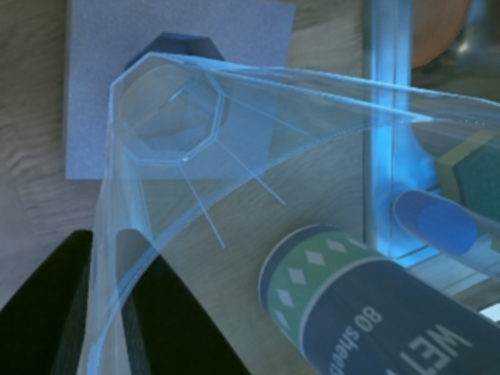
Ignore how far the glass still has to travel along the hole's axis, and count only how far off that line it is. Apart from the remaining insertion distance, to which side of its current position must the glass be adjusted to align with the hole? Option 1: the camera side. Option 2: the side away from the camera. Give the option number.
2
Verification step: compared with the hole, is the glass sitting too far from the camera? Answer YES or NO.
NO
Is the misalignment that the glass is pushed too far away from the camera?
No
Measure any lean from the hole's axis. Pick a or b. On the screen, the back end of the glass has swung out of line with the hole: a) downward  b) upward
a
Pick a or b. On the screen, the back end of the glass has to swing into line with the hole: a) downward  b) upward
b
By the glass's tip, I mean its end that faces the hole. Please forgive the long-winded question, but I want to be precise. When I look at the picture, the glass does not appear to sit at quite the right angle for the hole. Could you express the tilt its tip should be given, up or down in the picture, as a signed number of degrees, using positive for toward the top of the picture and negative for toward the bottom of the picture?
-9°
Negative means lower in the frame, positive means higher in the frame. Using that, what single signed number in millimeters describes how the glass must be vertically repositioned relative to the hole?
+10.8 mm
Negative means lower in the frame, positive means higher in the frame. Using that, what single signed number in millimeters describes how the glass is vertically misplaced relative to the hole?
-10.8 mm
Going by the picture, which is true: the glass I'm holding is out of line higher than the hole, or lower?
lower
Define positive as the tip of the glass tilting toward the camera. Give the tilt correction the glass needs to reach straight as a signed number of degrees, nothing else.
3
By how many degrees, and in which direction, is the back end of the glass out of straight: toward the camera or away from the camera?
3°, toward the camera
